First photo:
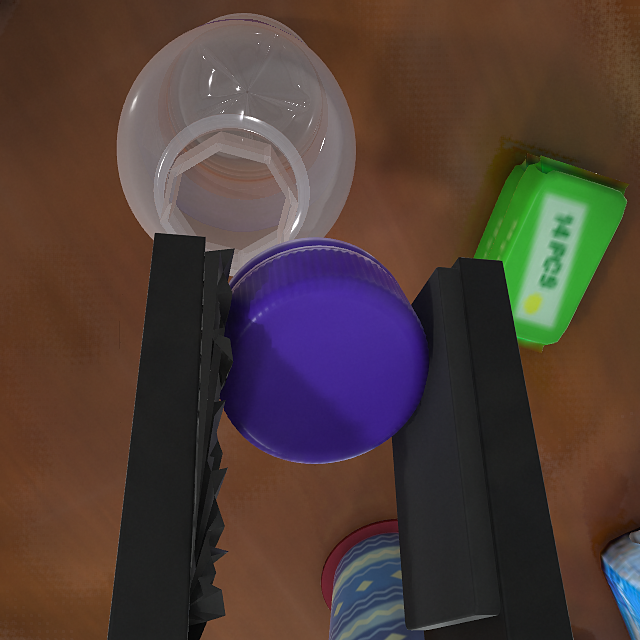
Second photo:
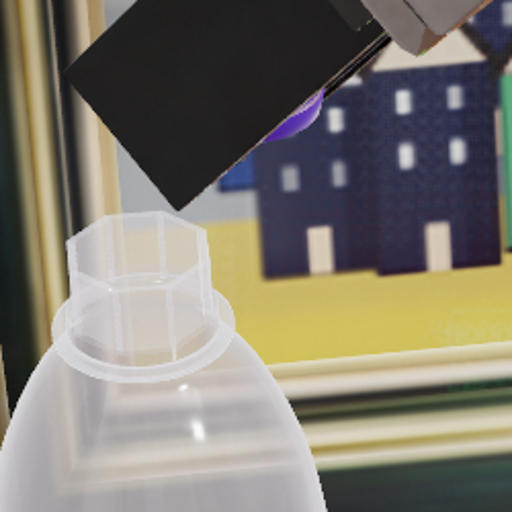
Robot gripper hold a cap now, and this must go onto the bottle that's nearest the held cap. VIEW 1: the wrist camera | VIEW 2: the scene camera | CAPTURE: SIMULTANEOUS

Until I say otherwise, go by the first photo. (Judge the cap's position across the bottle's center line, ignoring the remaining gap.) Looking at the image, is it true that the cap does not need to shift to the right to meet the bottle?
Yes
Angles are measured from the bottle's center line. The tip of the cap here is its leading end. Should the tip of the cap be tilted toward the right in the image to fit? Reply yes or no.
yes
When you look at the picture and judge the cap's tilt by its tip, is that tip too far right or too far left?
The tip is too far left.
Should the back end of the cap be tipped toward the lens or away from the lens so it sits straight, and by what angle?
Toward the lens, 4°
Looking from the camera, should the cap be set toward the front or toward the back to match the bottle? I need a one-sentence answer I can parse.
It should be set toward the front.
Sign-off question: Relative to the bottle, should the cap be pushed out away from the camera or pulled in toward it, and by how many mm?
In toward the camera, 12.1 mm
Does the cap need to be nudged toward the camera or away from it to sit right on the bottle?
Toward it
